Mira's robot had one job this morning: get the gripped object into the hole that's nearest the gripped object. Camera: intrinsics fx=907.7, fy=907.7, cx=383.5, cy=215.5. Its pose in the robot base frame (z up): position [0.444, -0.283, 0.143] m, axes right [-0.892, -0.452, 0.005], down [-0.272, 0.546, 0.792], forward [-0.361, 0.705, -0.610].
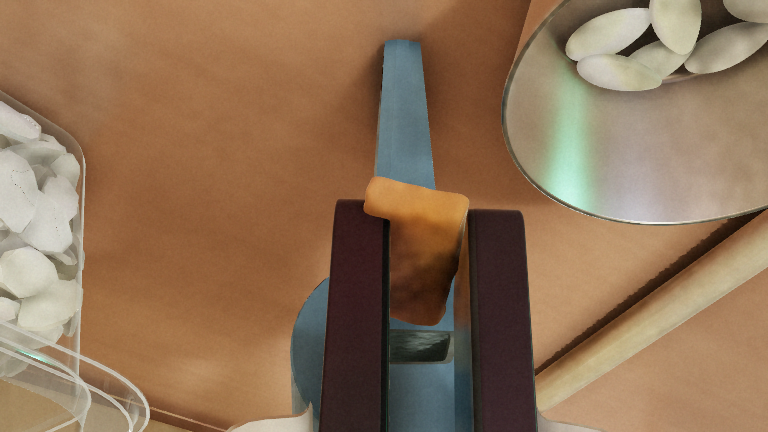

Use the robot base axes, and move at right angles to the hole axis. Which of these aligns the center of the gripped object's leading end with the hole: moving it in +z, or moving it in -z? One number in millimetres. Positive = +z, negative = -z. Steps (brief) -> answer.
Move right ≈ 1.8 mm, along [-0.91, -0.39, 0.16]
Move away from the camera ≈ 2.4 mm, along [-0.15, -0.06, -0.99]
z: 1.8 × 0.16 + 2.4 × -0.99 = -2.1 mm
Answer: -2.1

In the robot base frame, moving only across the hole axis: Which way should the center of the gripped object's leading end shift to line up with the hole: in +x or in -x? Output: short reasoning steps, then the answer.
Move right ≈ 1.8 mm, along [-0.91, -0.39, 0.16]
Move away from the camera ≈ 2.4 mm, along [-0.15, -0.06, -0.99]
x: 1.8 × -0.91 + 2.4 × -0.15 = -2.0 mm
Answer: -x

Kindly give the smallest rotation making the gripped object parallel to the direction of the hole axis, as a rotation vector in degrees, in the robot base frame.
[4, 2, -2]

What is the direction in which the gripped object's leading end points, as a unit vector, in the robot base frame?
[-0.42, 0.90, -0.07]

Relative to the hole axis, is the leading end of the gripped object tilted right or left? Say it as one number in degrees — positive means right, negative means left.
1

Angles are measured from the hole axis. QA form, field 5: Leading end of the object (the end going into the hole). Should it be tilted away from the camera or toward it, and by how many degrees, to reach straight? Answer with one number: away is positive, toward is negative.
-4°

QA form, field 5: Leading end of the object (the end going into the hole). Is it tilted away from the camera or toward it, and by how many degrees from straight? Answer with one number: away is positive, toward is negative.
4°

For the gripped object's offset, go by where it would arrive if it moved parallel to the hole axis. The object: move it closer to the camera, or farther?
Farther

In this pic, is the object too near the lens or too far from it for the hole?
Too near

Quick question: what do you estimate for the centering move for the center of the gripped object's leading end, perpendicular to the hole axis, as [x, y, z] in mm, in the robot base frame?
[-2.0, -0.8, -2.1]
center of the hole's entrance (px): x=409, y=347
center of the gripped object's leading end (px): x=403, y=313
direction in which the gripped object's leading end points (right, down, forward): [-0.04, 0.55, 0.83]
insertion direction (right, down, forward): [-0.07, 0.61, 0.79]
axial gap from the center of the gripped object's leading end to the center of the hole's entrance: 13.4 mm
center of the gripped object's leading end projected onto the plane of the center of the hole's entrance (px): x=396, y=358
